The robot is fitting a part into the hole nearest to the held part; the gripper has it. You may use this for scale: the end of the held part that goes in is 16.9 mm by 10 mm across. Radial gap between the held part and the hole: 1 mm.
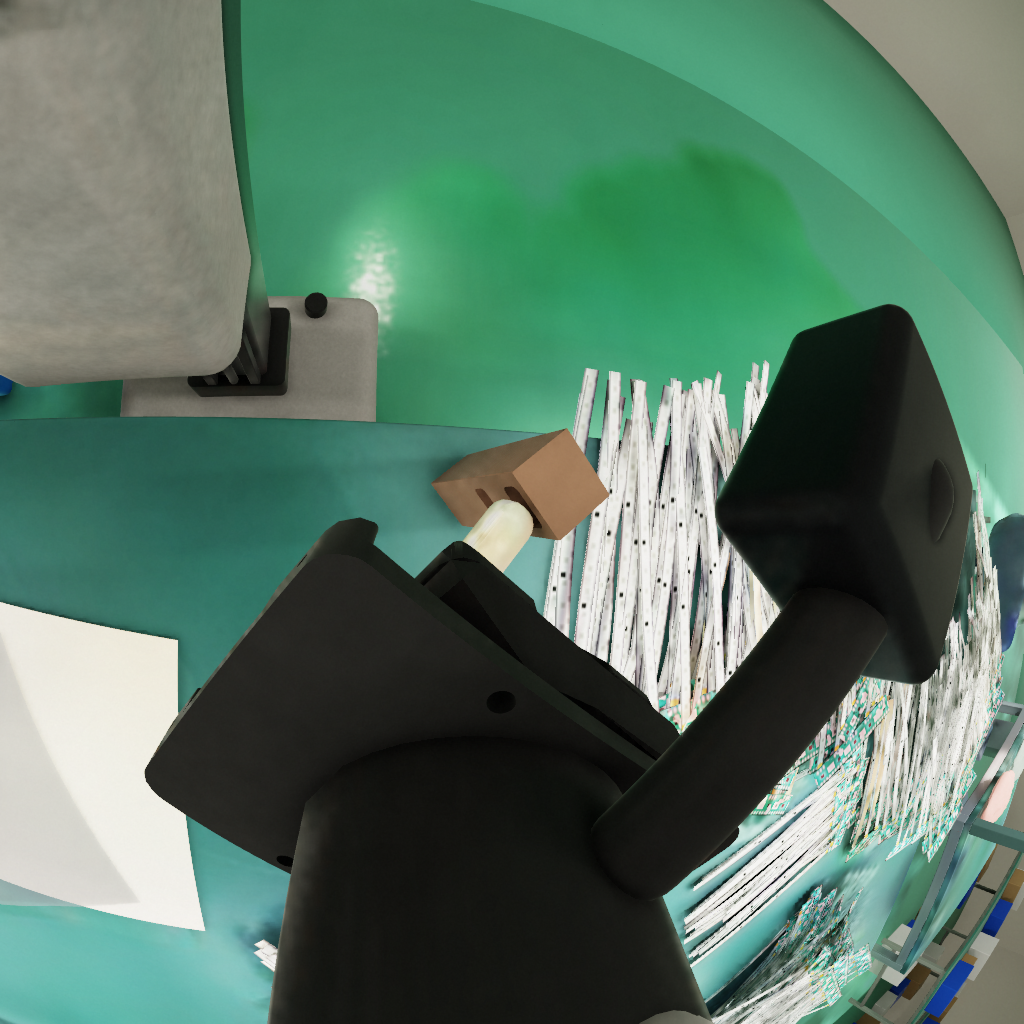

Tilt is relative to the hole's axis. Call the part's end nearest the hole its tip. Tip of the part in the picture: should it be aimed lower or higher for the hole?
lower
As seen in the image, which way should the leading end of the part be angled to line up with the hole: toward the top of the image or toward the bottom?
bottom
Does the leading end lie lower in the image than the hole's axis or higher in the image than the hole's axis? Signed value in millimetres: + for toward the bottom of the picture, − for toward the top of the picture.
0
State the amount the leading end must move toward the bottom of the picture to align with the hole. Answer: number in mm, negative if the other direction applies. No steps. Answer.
0
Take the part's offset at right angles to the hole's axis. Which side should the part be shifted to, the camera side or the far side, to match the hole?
The far side, 5 mm.
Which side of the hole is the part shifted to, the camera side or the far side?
The camera side, 5 mm.
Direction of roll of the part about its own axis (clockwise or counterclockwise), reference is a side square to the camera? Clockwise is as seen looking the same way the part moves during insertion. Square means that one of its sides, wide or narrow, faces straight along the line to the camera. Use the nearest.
clockwise
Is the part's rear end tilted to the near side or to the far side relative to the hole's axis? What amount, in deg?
3° to the far side
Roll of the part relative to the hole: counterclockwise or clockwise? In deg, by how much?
15° clockwise
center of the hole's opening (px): x=522, y=507
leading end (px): x=521, y=507
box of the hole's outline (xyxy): [501, 486, 544, 529]
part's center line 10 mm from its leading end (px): x=504, y=529
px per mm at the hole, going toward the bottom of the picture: 2.8
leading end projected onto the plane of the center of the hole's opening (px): x=525, y=504
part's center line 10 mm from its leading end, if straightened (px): x=500, y=525
